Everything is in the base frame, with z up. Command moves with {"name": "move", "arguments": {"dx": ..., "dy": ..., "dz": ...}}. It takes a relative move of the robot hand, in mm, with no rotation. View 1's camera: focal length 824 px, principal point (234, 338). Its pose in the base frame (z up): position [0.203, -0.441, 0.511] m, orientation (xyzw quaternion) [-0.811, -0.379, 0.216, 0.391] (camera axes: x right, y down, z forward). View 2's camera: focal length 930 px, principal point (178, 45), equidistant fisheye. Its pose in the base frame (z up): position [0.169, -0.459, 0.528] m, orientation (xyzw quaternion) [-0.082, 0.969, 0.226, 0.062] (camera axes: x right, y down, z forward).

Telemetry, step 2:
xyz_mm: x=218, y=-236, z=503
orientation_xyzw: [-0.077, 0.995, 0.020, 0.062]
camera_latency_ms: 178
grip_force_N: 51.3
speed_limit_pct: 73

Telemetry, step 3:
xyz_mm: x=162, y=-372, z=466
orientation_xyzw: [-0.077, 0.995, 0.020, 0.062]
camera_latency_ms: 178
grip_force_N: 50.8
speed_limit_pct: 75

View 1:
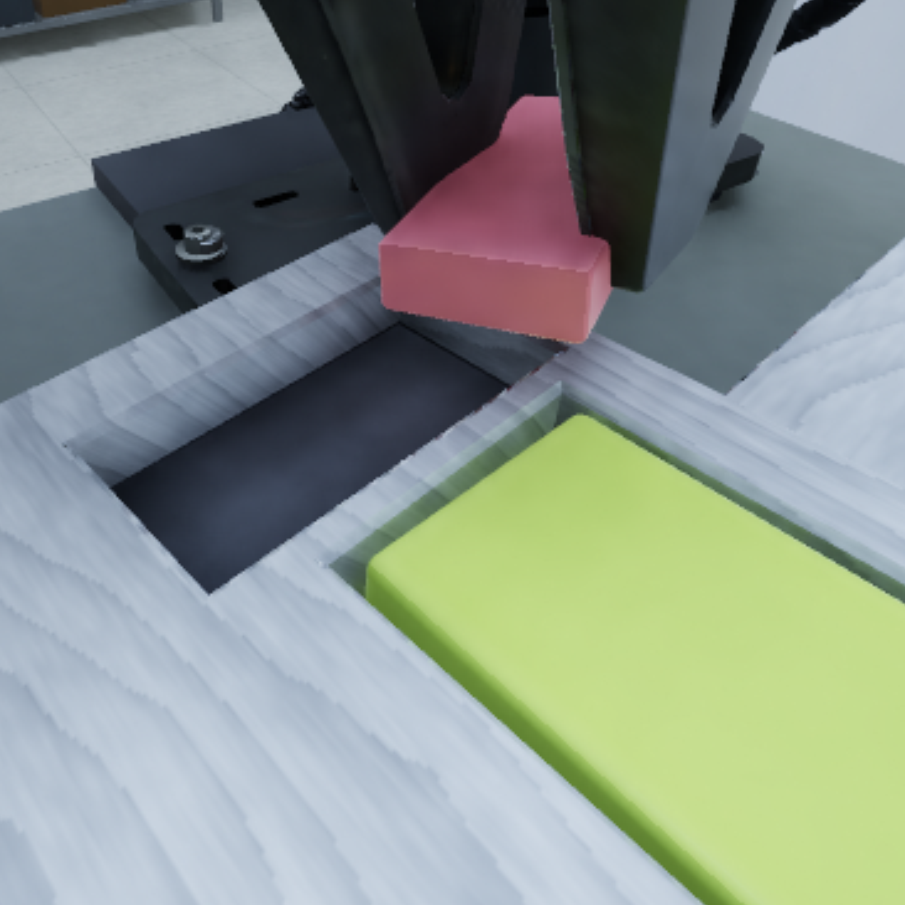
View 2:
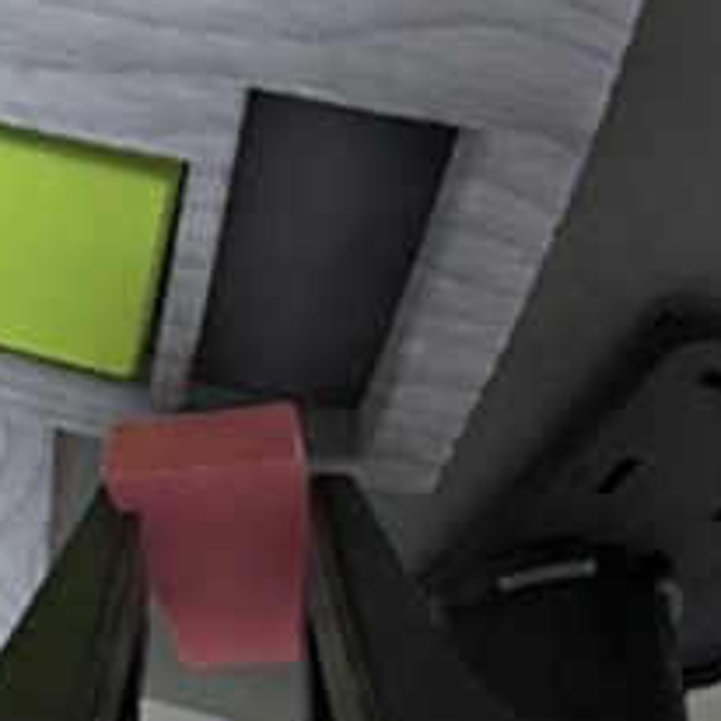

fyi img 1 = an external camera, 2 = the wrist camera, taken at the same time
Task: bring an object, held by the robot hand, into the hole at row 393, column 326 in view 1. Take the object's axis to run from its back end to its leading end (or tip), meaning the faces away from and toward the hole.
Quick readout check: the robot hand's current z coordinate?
466 mm
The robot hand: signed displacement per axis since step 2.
x=-56, y=-136, z=-37
